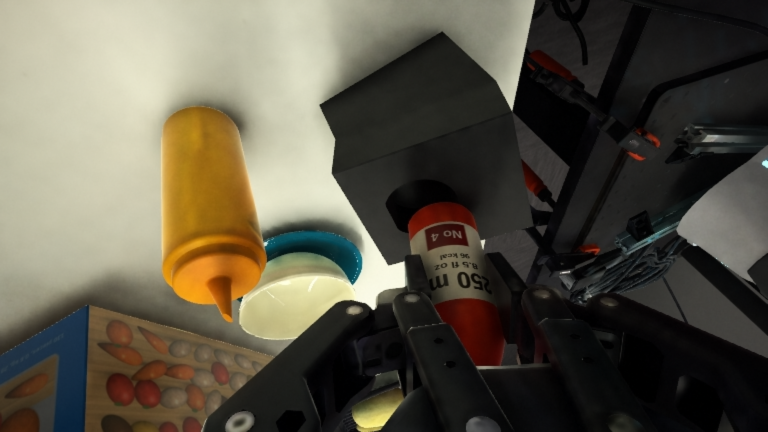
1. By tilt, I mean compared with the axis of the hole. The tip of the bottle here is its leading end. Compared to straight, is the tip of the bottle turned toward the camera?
Yes
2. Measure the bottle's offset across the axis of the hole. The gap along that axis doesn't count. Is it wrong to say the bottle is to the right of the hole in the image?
No
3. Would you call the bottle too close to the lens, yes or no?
No
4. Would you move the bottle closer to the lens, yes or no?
Yes
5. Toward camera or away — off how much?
8 mm away from the camera.
